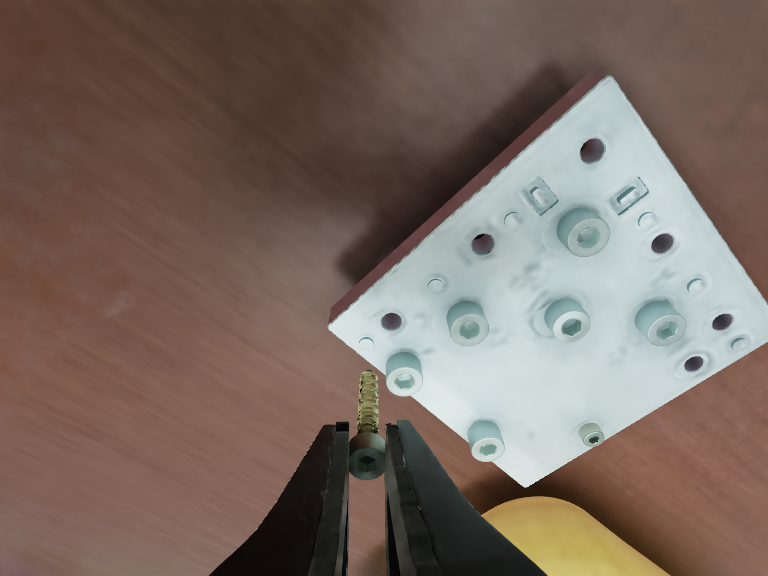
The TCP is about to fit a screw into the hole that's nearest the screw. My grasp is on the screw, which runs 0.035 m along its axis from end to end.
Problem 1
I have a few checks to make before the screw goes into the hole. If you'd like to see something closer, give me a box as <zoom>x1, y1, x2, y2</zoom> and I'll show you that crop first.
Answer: <zoom>240, 250, 480, 490</zoom>
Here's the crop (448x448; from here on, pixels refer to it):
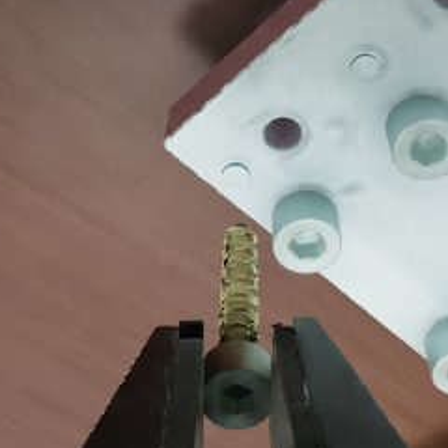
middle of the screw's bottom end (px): (240, 235)
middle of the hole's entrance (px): (283, 134)
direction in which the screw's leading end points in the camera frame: [-0.02, -0.32, 0.95]
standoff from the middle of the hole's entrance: 30 mm
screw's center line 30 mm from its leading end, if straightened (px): (236, 400)
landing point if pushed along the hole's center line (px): (243, 125)
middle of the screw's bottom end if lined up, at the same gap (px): (288, 244)
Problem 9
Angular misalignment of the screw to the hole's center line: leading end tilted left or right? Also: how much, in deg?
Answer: 0 degrees
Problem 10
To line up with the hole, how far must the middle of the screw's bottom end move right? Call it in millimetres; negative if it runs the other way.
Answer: 7
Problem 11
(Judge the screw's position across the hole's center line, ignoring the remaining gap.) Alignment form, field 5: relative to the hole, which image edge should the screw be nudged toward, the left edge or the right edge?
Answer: Right edge
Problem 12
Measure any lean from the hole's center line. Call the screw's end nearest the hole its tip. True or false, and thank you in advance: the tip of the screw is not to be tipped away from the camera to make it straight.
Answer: True
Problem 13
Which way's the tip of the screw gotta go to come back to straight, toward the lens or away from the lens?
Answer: Toward
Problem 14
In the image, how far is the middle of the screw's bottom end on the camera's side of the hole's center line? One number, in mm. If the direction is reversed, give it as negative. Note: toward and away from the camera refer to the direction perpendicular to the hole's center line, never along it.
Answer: 2
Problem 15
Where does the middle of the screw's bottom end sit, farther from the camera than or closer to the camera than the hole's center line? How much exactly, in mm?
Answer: closer, 2 mm
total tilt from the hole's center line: 9 degrees
